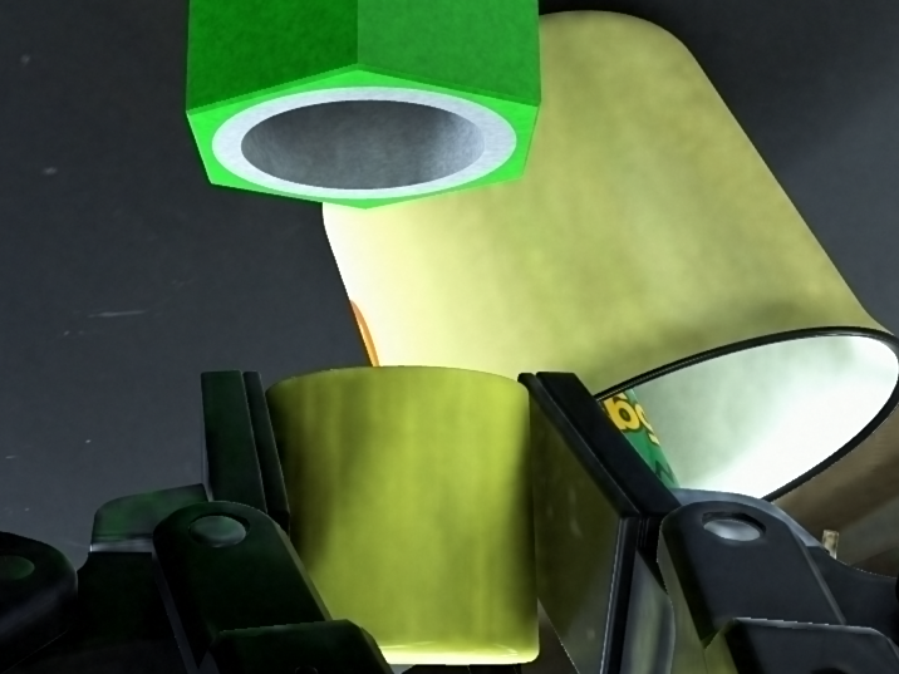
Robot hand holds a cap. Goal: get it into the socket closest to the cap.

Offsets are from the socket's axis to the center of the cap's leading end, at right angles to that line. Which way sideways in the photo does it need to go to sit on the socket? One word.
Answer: left
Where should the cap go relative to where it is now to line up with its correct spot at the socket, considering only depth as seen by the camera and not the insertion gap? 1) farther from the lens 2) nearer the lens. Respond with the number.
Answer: 1
